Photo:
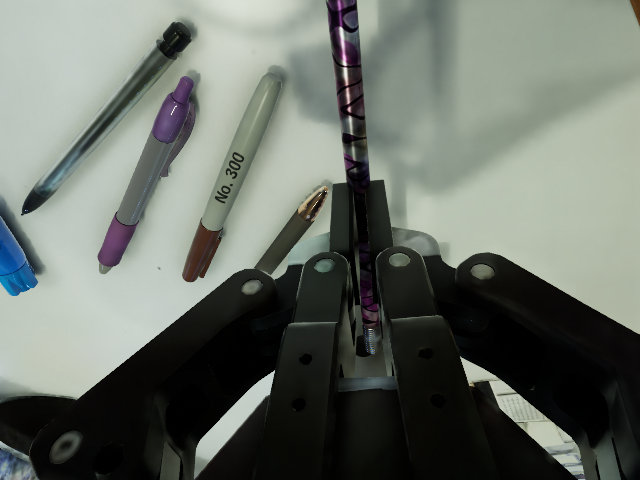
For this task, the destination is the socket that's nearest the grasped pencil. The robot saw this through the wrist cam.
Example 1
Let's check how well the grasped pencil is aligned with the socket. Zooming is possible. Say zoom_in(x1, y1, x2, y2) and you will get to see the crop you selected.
zoom_in(330, 300, 430, 400)
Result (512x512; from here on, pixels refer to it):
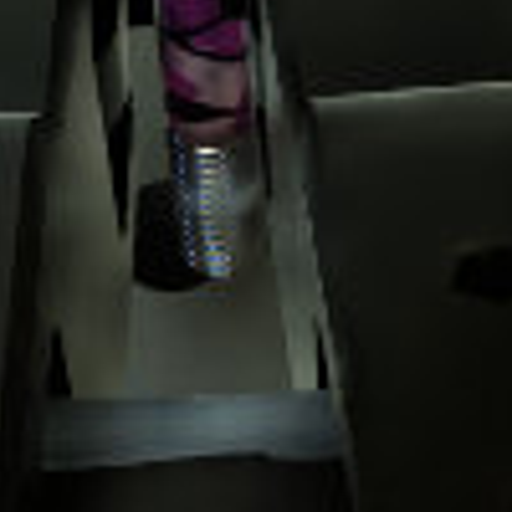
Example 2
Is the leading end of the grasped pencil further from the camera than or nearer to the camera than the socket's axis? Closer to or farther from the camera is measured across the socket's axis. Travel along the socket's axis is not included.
nearer
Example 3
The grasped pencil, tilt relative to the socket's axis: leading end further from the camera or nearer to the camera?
nearer
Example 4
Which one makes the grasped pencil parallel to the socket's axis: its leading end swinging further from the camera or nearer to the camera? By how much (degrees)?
further, 5°
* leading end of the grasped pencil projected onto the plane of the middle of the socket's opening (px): (225, 249)
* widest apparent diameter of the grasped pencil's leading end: 92 px
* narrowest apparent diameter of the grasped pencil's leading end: 75 px
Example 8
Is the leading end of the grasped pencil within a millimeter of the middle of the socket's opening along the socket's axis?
yes
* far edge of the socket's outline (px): (165, 179)
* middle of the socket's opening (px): (171, 234)
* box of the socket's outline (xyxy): [107, 180, 235, 291]
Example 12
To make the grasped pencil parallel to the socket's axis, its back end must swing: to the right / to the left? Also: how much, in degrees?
0°
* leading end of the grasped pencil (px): (224, 246)
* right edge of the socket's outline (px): (235, 228)
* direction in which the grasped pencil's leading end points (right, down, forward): [0.14, 0.78, 0.61]
